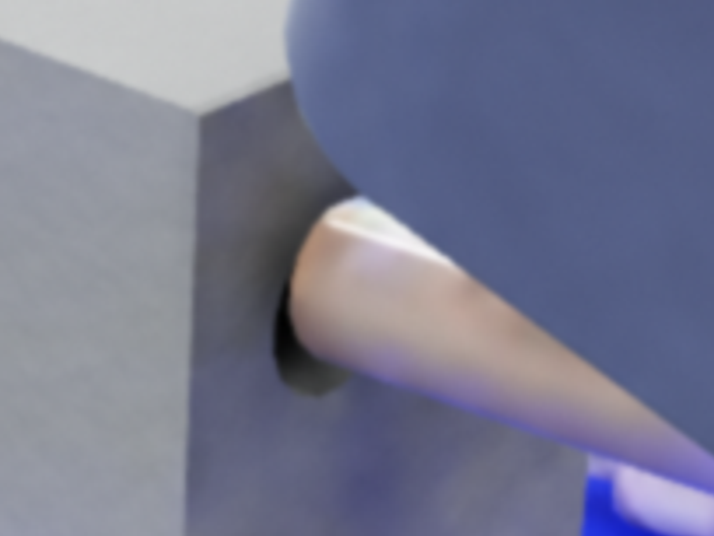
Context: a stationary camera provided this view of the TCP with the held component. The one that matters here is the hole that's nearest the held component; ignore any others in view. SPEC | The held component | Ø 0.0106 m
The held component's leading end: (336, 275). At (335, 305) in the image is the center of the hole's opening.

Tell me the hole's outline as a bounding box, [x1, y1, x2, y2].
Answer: [273, 213, 396, 396]
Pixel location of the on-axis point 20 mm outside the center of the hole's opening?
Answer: (582, 404)
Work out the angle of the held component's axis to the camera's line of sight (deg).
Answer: 57.0
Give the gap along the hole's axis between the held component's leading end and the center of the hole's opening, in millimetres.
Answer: 2.7
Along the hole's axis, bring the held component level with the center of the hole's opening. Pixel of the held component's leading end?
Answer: (304, 262)
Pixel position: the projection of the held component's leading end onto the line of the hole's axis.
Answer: (367, 318)
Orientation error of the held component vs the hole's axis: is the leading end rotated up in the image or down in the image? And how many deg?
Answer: 2.6° down
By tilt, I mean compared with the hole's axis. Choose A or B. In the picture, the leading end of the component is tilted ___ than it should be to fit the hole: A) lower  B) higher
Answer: A
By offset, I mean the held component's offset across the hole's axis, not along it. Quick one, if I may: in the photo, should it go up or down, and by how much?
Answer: Down, 1.8 mm
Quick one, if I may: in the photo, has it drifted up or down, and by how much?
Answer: Up, 1.8 mm
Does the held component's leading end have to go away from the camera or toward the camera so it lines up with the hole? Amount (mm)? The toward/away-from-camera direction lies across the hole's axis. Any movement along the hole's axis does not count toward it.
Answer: 5.3 mm away
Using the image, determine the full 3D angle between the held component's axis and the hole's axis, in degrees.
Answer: 2.6
